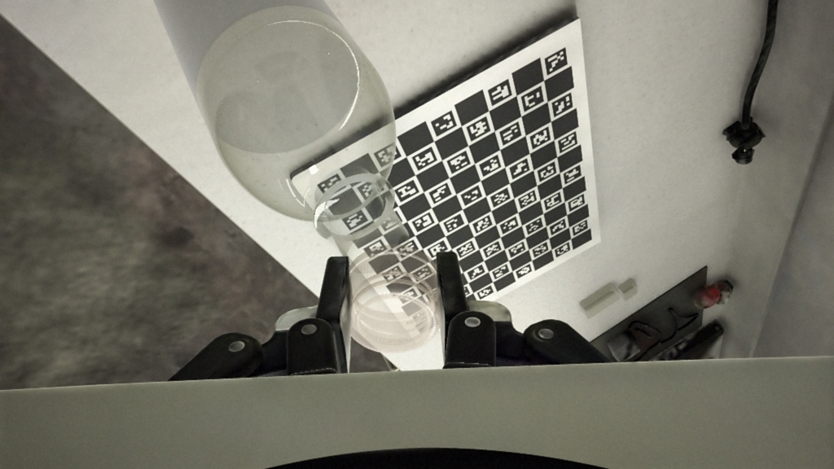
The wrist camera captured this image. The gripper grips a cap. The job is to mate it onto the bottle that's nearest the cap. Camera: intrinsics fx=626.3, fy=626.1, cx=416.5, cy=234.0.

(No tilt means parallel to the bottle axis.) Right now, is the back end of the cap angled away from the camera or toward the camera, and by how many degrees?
Toward the camera, 17 degrees
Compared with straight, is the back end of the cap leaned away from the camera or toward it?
Toward the camera
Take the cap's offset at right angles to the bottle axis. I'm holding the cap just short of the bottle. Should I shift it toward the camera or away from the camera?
I should shift it toward the camera.
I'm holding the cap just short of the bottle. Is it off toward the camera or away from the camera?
It's off away from the camera.
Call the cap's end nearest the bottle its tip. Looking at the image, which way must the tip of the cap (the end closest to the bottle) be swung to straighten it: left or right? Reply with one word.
left
